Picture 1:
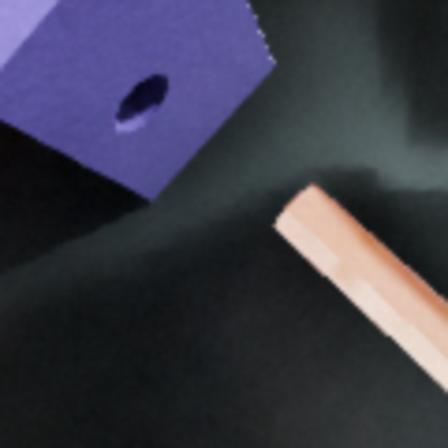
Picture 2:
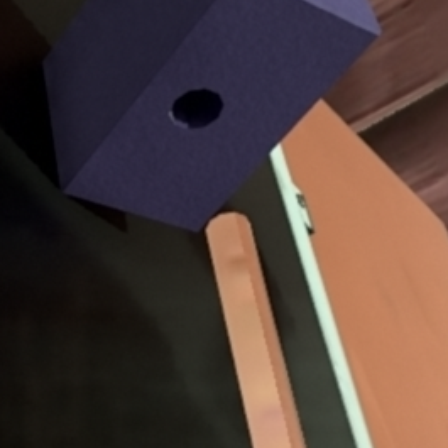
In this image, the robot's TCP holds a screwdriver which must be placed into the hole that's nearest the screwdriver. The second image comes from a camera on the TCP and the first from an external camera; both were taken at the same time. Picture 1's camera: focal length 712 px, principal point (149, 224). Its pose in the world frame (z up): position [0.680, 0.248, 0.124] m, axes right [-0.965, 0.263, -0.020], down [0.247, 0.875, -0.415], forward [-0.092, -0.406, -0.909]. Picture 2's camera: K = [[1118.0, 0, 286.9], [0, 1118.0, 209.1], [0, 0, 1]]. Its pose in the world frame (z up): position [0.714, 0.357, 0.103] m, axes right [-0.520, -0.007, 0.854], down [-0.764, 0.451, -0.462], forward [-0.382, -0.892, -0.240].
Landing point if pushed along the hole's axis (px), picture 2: (202, 128)
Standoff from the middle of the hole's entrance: 19.3 mm
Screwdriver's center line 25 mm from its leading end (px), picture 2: (267, 376)
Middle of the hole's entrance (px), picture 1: (142, 104)
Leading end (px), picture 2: (227, 226)
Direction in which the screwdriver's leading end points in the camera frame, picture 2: [-0.23, -0.73, 0.64]
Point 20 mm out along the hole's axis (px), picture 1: (276, 227)
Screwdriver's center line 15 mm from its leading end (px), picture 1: (407, 309)
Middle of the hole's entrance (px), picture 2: (196, 109)
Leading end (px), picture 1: (294, 205)
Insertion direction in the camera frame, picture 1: [-0.67, -0.67, 0.32]
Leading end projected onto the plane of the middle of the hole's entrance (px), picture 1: (167, 92)

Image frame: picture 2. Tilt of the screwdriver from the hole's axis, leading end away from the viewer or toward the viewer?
Away

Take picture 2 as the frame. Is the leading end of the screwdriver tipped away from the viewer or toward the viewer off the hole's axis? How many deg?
Away, 2°
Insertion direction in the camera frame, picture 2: [-0.23, -0.75, 0.62]
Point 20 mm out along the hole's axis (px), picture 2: (223, 212)

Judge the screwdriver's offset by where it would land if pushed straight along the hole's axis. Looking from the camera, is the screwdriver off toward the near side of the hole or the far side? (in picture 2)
Far side

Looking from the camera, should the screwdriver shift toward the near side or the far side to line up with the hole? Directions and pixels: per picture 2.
Near side
